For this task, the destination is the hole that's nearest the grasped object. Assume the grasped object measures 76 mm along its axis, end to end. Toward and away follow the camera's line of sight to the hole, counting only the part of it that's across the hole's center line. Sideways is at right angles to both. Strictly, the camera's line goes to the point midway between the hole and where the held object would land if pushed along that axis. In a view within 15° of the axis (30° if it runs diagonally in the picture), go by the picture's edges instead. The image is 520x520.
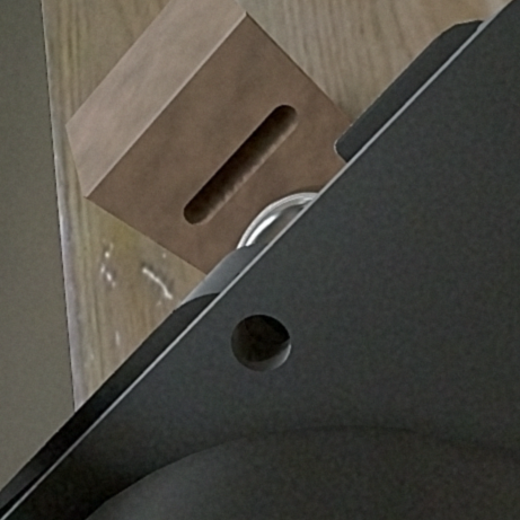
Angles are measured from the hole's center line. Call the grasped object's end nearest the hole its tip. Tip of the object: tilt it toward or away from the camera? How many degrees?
Away, 8°

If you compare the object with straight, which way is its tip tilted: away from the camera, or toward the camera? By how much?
Toward the camera, 8 degrees

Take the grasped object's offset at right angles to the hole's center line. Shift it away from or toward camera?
Toward

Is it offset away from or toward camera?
Away

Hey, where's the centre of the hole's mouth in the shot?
(240, 167)

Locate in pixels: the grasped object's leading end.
(265, 214)

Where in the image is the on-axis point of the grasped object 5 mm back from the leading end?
(272, 226)

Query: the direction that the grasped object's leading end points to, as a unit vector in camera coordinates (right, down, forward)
[-0.44, -0.67, 0.60]

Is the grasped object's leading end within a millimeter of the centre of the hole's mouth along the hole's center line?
No

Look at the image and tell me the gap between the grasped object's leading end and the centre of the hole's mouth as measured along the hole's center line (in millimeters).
19

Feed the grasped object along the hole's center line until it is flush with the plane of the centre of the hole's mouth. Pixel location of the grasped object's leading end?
(244, 180)

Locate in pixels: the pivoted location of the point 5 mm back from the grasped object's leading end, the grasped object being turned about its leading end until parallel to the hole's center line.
(271, 224)
